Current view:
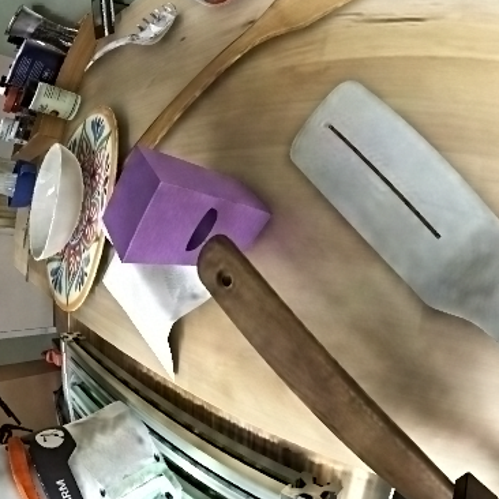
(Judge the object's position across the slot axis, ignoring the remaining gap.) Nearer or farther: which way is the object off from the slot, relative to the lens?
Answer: Nearer
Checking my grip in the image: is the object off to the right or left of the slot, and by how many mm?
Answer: Left, 3 mm
